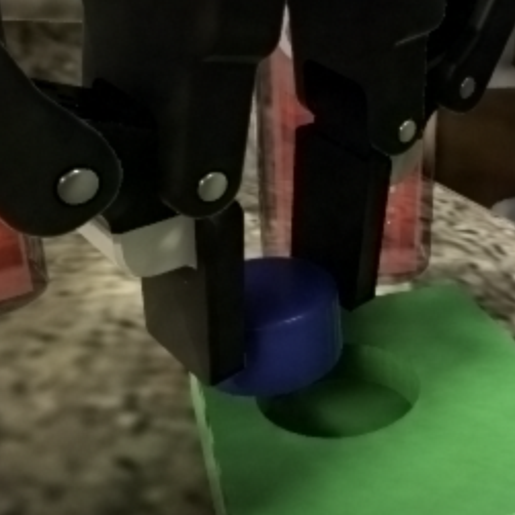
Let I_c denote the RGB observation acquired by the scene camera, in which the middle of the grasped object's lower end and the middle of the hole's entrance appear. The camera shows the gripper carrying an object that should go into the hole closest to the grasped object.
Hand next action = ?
Tilt the object's back end 2.2° to the right and 3.9° away from the viewer, pivoting on its leading end. Move the object 14.5 mm to the right and 10.3 mm toward the viewer. Then guide it straight in.
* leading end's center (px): x=271, y=351
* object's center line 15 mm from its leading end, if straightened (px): x=268, y=291
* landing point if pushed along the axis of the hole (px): x=271, y=364
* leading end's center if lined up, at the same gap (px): x=340, y=372
